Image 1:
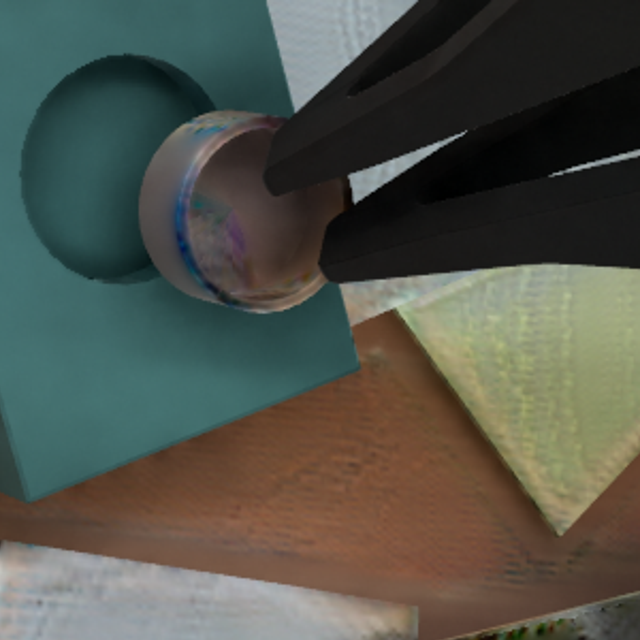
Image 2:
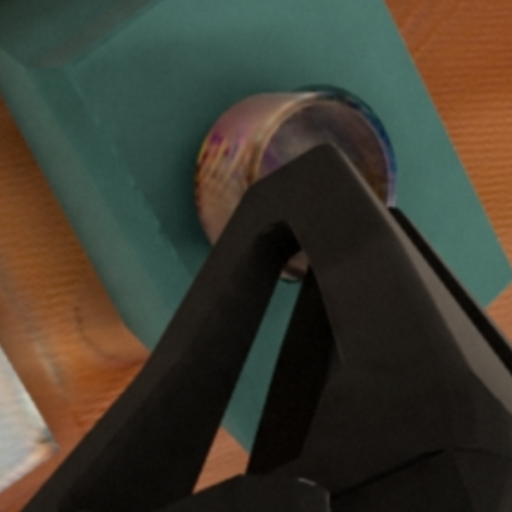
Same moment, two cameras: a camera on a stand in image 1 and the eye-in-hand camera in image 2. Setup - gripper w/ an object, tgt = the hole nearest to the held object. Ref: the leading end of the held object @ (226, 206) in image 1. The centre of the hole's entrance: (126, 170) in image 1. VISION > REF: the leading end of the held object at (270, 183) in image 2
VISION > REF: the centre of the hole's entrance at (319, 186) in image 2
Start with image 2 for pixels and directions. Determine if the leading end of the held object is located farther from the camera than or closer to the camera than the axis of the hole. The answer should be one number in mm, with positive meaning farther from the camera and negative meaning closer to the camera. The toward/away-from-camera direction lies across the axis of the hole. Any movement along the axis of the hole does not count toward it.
-13.6
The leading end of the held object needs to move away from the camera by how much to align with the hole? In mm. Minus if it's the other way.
13.6
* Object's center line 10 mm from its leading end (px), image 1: (258, 213)
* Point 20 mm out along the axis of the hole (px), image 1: (189, 181)
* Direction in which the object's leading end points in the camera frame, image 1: [-0.41, -0.13, 0.90]
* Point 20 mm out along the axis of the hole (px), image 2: (407, 193)
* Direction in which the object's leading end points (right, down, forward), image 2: [-0.53, -0.05, 0.85]
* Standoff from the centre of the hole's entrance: 5.5 mm
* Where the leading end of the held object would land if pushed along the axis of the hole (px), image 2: (248, 182)
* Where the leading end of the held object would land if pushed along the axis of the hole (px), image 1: (208, 203)
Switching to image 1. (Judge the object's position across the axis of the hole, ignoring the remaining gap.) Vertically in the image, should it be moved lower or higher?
Higher
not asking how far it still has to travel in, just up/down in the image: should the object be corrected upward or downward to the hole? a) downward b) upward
b
